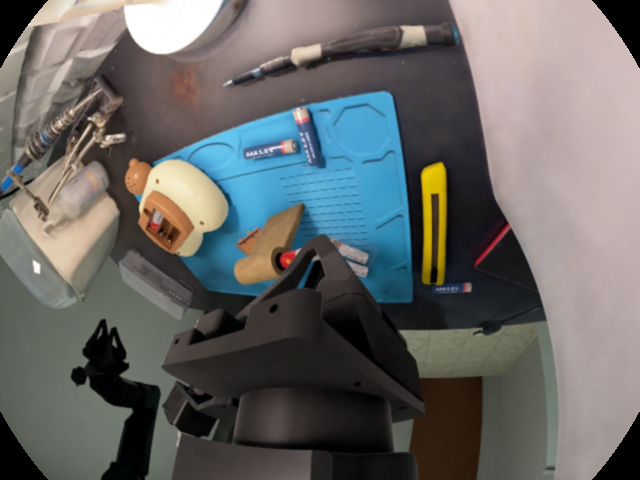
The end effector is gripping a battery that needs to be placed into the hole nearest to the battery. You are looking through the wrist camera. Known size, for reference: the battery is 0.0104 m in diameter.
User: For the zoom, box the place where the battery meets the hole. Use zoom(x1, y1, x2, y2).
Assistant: zoom(250, 220, 350, 320)
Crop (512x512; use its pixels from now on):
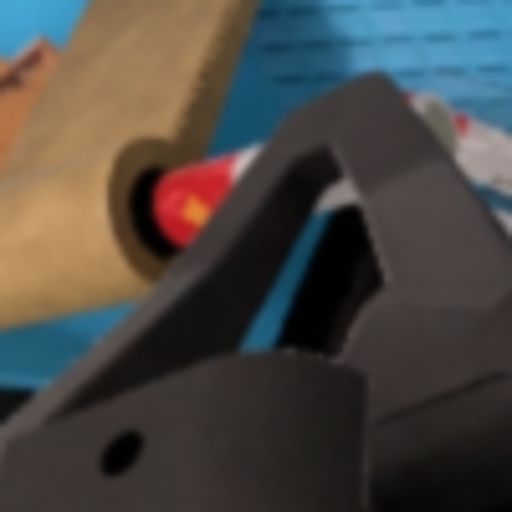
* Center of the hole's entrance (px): [163, 213]
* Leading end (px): [172, 211]
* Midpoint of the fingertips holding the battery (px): [367, 132]
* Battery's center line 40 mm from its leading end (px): [413, 141]
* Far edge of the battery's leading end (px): [195, 205]
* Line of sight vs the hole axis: 48°
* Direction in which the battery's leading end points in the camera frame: [-0.81, 0.26, 0.53]
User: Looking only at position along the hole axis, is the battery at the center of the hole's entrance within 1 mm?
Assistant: Yes
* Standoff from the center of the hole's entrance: 0.2 mm
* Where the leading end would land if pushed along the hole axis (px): [171, 212]
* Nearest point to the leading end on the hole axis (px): [164, 212]
